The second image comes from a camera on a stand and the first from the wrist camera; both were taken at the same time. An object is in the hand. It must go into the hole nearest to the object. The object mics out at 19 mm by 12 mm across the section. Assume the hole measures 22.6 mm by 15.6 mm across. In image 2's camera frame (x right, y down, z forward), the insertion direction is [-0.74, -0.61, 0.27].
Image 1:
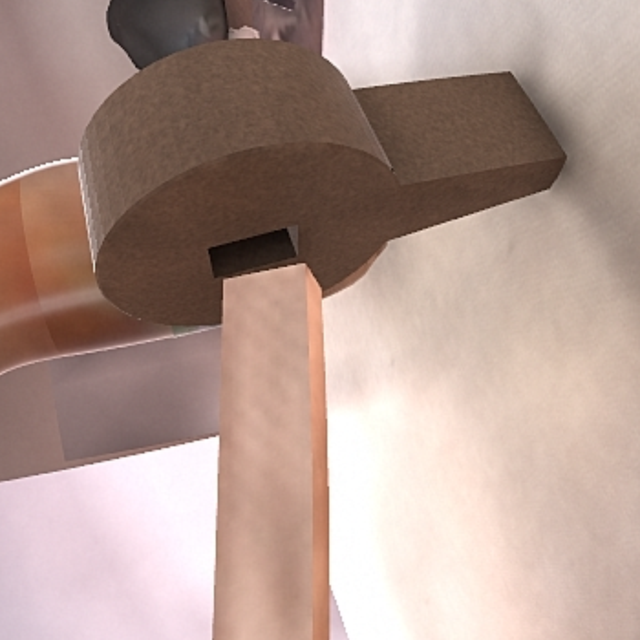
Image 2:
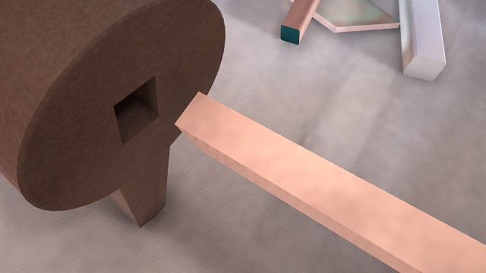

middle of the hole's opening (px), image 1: (254, 252)
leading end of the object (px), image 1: (272, 283)
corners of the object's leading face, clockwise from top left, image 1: (223, 279), (305, 262), (321, 288), (243, 302)
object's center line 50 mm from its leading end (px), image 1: (274, 508)
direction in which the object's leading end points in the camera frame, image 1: [0.03, -0.87, 0.48]
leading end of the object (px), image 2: (198, 121)
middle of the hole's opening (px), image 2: (138, 111)
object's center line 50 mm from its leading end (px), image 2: (339, 202)
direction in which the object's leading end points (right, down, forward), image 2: [-0.77, -0.44, 0.46]
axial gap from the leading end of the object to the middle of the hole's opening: 15.2 mm
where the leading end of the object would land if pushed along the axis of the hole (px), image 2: (164, 92)
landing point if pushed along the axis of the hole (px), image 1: (254, 228)
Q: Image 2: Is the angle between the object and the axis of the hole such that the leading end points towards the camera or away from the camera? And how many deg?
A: away, 13.3°
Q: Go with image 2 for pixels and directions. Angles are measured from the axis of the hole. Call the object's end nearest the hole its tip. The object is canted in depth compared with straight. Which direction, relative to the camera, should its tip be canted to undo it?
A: Toward the camera
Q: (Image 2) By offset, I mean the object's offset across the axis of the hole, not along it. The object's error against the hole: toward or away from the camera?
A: Away
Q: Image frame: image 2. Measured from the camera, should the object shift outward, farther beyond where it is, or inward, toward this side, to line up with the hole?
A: Inward
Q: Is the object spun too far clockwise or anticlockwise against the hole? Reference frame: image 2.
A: anticlockwise
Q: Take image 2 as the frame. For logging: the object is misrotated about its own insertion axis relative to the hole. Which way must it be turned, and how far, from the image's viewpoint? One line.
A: clockwise 18.8 degrees
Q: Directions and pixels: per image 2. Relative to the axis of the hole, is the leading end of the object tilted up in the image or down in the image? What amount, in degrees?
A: down, 8.0°
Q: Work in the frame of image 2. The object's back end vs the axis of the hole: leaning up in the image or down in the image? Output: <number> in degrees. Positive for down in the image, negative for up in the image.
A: -8.0
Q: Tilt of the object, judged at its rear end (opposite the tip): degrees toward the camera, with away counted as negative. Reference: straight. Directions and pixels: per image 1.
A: 4.2°
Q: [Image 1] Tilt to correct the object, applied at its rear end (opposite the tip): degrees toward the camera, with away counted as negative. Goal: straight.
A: -4.2°
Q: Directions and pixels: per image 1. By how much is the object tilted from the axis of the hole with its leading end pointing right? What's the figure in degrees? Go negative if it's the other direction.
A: 14.9
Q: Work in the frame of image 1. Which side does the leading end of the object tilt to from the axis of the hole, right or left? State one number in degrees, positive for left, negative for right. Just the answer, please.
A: -14.9
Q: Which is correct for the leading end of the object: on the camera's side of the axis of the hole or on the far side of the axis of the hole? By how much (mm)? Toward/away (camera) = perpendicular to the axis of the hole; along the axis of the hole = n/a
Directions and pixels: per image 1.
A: camera's side, 10.8 mm
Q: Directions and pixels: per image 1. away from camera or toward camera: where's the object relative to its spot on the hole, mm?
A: toward camera, 10.8 mm
